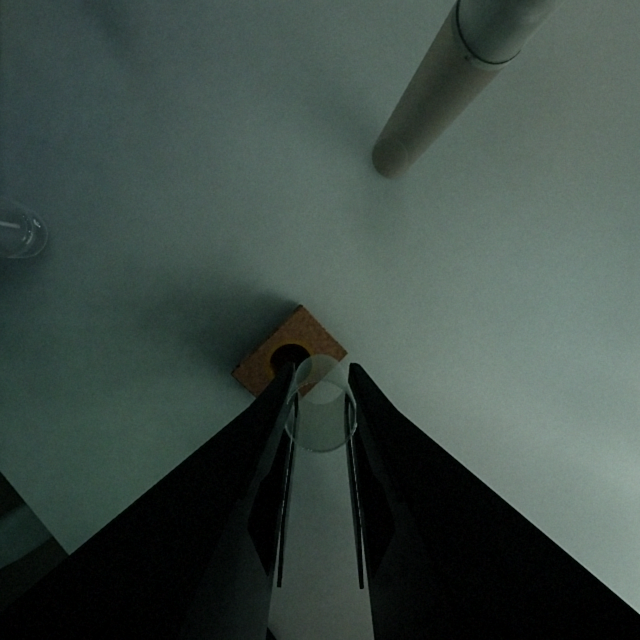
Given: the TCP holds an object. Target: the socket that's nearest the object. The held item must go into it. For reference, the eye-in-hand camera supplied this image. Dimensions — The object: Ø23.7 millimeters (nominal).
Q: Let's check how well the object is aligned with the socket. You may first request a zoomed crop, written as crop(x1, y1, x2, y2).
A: crop(240, 330, 390, 480)
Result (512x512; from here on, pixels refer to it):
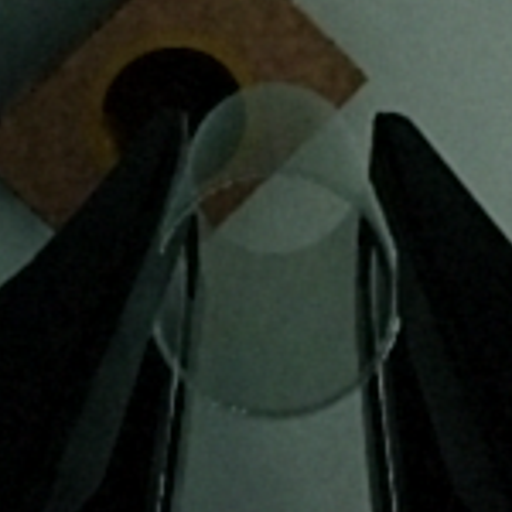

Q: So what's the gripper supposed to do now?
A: Tilt the object's rear end 7 degrees to the right and 5 degrees away from the viewer, pivoting on its leading end. Move the object 13 mm to the left and 3 mm toward the viewer. Then slide it straight in.

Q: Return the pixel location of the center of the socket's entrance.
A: x=174, y=118

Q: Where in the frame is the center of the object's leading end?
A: x=274, y=168

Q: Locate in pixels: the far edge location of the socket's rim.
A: x=192, y=186

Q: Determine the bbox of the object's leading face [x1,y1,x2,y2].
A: [189, 83, 359, 252]

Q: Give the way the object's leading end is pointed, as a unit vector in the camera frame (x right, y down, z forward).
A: [0.00, -0.03, 1.00]

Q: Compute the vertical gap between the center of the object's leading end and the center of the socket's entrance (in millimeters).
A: 27 mm

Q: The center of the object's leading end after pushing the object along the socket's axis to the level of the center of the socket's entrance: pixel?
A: x=251, y=116

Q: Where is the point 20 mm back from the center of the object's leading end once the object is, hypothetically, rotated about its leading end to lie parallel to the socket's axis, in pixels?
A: x=299, y=226
